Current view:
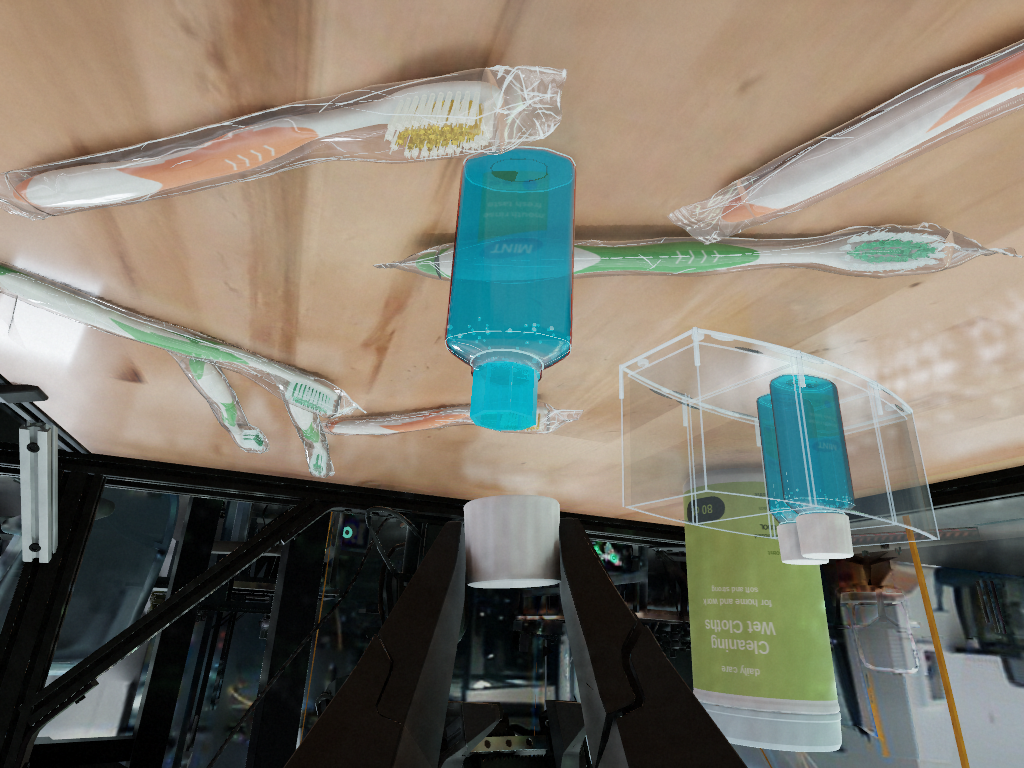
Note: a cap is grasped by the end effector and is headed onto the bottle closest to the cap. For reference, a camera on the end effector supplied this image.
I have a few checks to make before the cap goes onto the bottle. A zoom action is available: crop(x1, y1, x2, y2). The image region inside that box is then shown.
crop(420, 370, 720, 670)
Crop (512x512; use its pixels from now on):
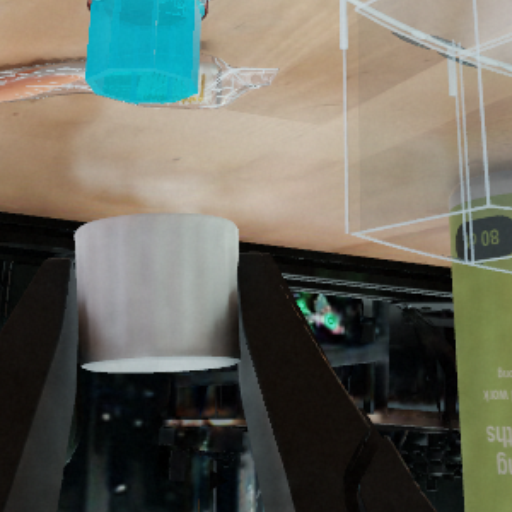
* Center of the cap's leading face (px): (156, 230)
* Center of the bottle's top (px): (141, 86)
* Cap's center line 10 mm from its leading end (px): (158, 302)
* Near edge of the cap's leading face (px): (158, 212)
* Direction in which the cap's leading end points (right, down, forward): [-0.04, -0.92, 0.39]
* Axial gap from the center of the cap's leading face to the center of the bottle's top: 23.7 mm
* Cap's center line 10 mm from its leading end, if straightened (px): (152, 302)
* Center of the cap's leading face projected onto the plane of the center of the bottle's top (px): (164, 72)
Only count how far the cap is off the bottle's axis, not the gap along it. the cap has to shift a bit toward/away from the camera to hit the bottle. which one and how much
away, 7.3 mm
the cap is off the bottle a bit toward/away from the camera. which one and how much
toward, 7.3 mm
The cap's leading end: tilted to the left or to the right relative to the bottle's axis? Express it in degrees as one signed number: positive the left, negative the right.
5
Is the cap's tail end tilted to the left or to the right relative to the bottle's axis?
Right
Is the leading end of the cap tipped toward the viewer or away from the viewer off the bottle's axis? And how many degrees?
Away, 1 degree
